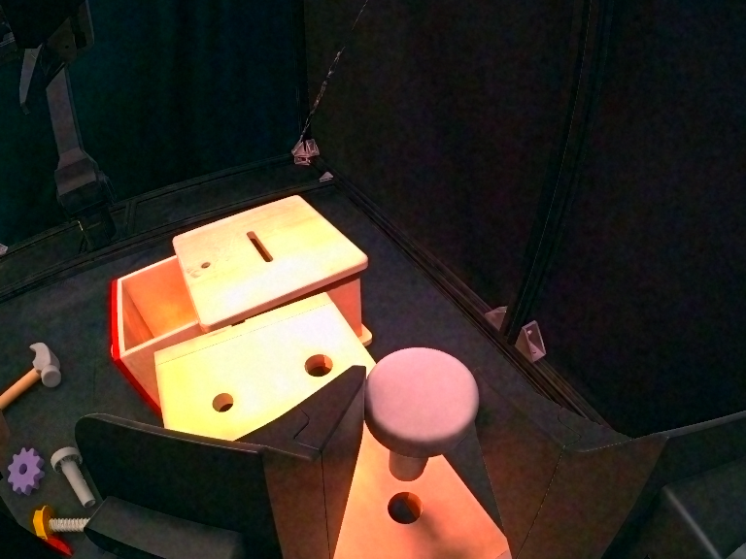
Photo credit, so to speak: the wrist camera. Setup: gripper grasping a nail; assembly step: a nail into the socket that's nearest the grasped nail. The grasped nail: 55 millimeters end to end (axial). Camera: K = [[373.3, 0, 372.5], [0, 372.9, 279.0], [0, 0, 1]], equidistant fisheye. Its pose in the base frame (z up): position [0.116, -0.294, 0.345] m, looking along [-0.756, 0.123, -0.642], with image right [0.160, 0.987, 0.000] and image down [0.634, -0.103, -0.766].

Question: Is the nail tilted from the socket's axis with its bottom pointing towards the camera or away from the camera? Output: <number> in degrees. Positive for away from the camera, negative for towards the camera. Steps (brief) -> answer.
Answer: If it were straight, the nail would be seen about 22° from end-on
It's seen about 23° from end-on
Its top leans 23 - 22 = 1° away from the camera, so its bottom points towards the camera
=> -1
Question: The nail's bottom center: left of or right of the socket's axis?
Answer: left
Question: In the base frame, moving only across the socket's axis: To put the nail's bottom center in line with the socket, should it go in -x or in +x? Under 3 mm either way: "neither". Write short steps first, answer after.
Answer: Move right ≈ 3.8 mm, along [0.42, 0.91, 0.00]
Move away from the camera ≈ -9.0 mm, along [-0.91, 0.42, 0.00]
x: 3.8 × 0.42 + -9.0 × -0.91 = 9.8 mm
=> +x
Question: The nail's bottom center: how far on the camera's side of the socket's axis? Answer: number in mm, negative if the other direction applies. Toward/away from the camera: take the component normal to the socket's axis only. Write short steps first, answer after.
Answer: Bottom at (406, 465), socket at (405, 507)
Gap along the axis ≈ 30.2 mm
Pushed straight in, it lands at (401, 488)
Its miss has a component of 18.0 px away from the camera
Scale that way ≈ 2.0 px/mm
Offset = 18.0 / 2.0 = 9.0 mm
=> -9.0
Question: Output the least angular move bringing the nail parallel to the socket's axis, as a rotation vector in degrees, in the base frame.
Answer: [1, 1, 0]
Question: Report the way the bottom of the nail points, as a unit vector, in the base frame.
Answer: [0.02, -0.01, -1.00]
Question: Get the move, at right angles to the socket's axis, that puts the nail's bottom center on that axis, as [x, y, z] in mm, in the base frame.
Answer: [9.7, -0.2, 0.0]
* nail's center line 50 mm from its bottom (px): (420, 399)
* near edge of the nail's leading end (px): (402, 481)
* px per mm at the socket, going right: 2.2
